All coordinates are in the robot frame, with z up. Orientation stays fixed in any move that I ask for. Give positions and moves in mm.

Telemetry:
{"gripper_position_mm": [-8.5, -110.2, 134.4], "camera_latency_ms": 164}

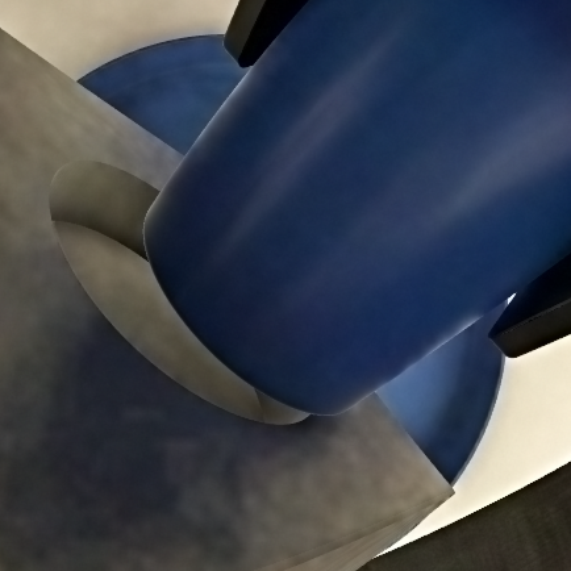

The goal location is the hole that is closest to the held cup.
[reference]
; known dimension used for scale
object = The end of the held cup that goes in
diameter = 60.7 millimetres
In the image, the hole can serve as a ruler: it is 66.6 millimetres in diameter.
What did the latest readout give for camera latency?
164 ms
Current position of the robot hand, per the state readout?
[-8.5, -110.2, 134.4]
